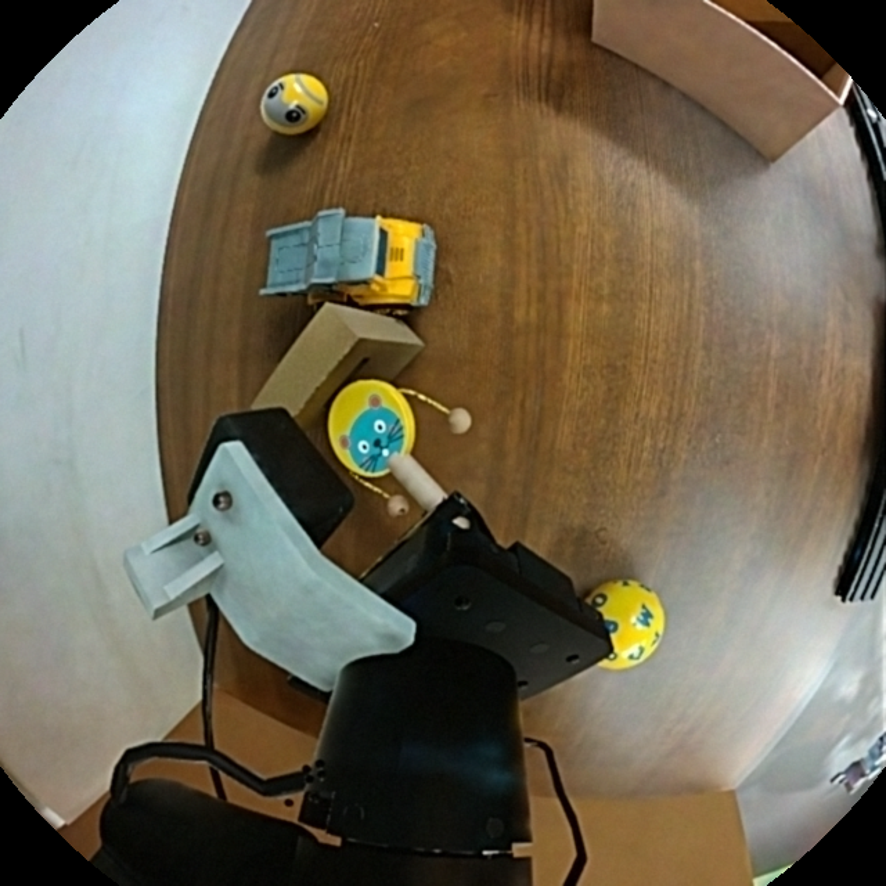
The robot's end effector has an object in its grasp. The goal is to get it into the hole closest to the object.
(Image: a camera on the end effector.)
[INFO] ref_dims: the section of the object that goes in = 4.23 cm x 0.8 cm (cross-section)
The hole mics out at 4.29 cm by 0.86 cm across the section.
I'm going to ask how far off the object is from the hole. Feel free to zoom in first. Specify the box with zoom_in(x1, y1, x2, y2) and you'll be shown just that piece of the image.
zoom_in(230, 310, 480, 560)
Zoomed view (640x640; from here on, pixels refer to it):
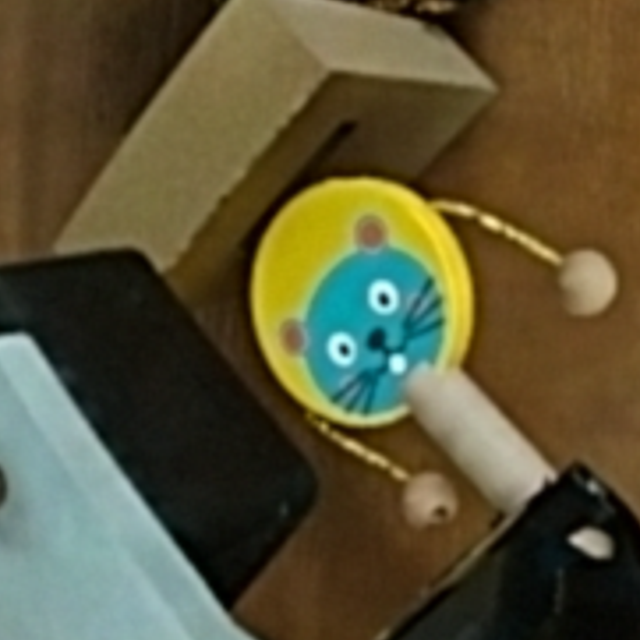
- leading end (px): [282, 219]
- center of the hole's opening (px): [289, 192]
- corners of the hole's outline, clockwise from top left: [341, 121], [360, 121], [244, 256], [223, 261]
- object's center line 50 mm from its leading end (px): [432, 386]
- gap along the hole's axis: 3.0 mm
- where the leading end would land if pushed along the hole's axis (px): [274, 210]
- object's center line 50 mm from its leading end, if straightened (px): [432, 392]
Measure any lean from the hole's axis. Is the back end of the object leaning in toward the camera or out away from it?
toward
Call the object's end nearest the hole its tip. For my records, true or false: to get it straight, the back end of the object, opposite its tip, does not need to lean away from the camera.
False
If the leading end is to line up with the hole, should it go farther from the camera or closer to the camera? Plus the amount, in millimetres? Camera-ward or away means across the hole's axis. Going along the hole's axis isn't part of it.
Unclear from this view: somewhere between 10.0 mm closer and 0.0 mm. I'd look again from closer, or from another side.
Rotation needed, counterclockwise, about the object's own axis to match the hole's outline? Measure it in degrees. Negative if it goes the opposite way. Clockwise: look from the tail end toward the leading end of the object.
-3
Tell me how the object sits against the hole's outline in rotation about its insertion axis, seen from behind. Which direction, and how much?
Counterclockwise, 3 degrees
